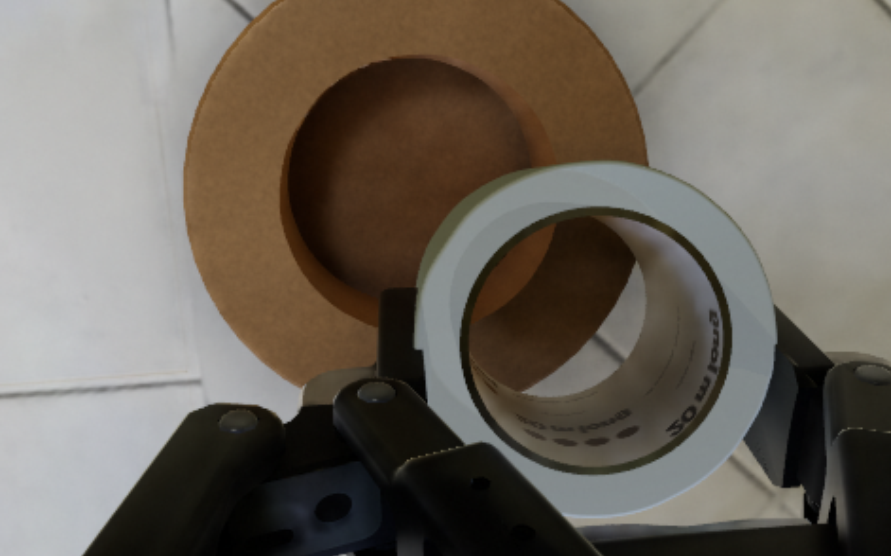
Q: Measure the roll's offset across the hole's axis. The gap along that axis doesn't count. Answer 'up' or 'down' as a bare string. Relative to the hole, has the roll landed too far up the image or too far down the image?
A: down

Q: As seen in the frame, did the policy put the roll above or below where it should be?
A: Below

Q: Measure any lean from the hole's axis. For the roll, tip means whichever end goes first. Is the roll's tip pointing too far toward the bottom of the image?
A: Yes

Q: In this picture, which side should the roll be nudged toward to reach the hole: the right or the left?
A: It should be nudged toward the left.

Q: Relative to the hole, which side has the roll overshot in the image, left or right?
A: Right

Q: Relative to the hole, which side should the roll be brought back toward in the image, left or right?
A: Left

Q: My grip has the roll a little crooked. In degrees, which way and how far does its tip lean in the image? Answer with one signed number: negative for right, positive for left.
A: -5°

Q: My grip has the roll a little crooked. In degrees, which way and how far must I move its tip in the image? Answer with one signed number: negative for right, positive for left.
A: 5°
